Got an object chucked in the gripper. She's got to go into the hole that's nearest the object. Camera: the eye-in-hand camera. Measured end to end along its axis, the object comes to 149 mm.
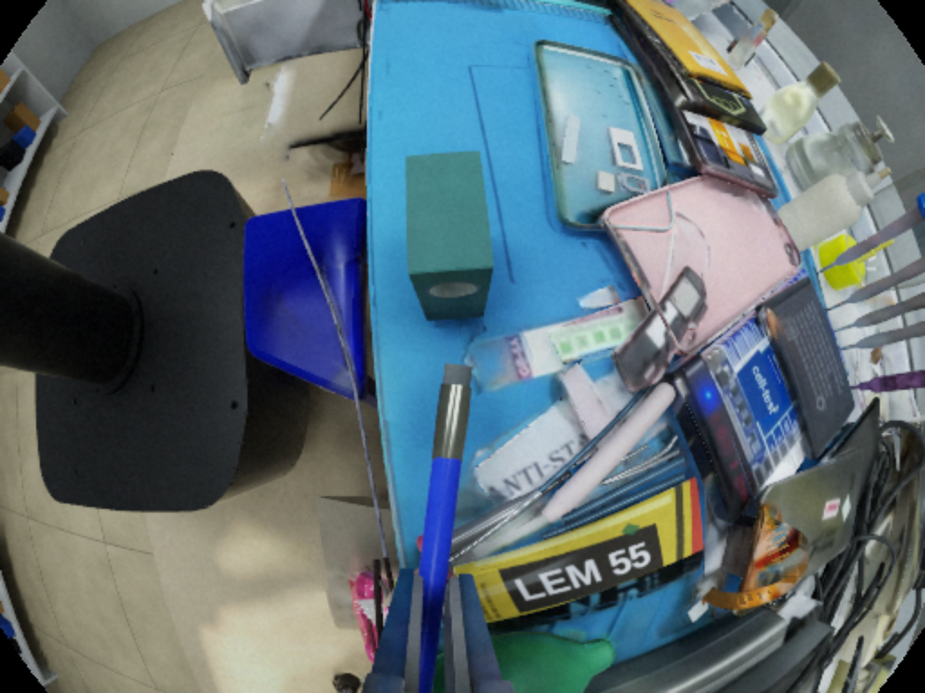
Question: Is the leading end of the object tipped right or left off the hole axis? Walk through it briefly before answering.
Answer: Leading end at [458, 365]
50 mm back along its center line: [438, 530]
If it were straight, that would be at [471, 531]
The difference has a component of 33.0 px left
At about 3.38 px/mm, that's 33.0 / 3.38 = 9.8 mm
Its tail end leans asin(9.8 / 50) = 11° that way, so its leading end points right
Answer: right
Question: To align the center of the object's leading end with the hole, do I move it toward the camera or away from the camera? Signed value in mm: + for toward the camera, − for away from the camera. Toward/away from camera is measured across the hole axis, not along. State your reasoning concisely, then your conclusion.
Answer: Leading end at [458, 365], hole at [453, 290]
Gap along the axis ≈ 24.8 mm
Pushed straight in, it lands at [452, 286]
Its miss has a component of 4.3 px toward the camera
Scale that way ≈ 1.04 px/mm
Offset = 4.3 / 1.04 = 4.1 mm
Answer: -4.1
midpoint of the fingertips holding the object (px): [433, 596]
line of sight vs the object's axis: 83°
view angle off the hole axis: 71°
